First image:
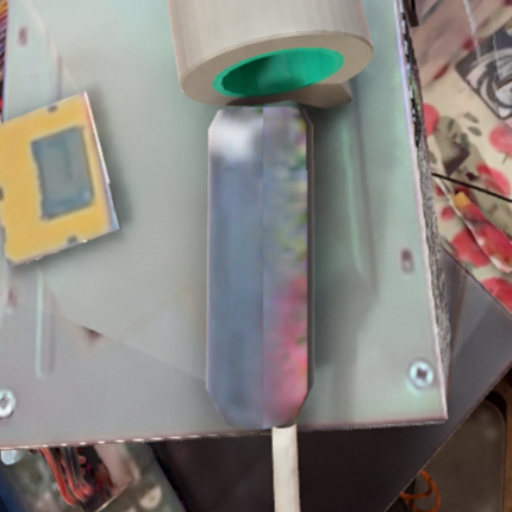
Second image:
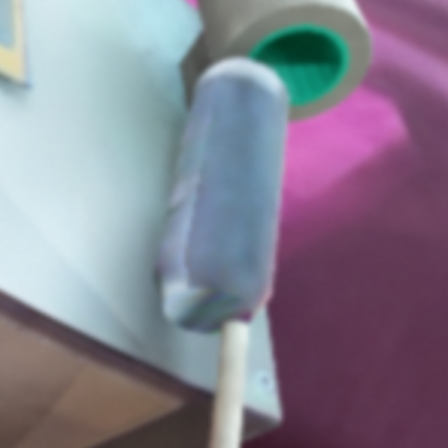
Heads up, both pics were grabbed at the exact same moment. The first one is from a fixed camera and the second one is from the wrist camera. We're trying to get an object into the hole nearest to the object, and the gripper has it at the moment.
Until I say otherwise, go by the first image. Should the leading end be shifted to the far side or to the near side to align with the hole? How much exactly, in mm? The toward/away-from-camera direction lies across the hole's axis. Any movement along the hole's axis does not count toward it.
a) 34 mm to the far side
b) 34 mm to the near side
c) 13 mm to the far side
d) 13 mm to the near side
d

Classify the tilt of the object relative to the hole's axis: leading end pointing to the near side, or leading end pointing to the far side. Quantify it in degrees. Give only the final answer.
12.7° to the near side

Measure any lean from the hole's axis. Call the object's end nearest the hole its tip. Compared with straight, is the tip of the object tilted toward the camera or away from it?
The tip is tilted 12.7° toward the camera.

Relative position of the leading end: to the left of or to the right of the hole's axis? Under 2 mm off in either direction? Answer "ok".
Left

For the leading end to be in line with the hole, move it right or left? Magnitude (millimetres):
5 mm right

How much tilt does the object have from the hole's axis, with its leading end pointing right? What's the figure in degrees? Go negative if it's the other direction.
9.7
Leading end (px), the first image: (261, 104)
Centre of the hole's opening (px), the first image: (279, 74)
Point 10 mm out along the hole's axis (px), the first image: (288, 122)
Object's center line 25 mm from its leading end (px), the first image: (263, 223)
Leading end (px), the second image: (243, 84)
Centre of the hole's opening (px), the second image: (296, 67)
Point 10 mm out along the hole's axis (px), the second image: (307, 96)
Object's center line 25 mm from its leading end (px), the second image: (234, 161)
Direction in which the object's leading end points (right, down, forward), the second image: [0.14, -0.64, 0.76]
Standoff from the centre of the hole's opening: 2 mm
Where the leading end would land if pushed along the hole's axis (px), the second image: (241, 79)
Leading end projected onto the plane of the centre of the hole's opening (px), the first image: (260, 97)

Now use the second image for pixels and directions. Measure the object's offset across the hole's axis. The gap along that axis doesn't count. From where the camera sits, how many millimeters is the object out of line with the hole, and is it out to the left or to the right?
13 mm, to the left

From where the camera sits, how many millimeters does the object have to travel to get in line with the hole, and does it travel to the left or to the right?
13 mm, to the right

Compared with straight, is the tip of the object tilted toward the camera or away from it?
The tip is tilted 7.0° away from the camera.
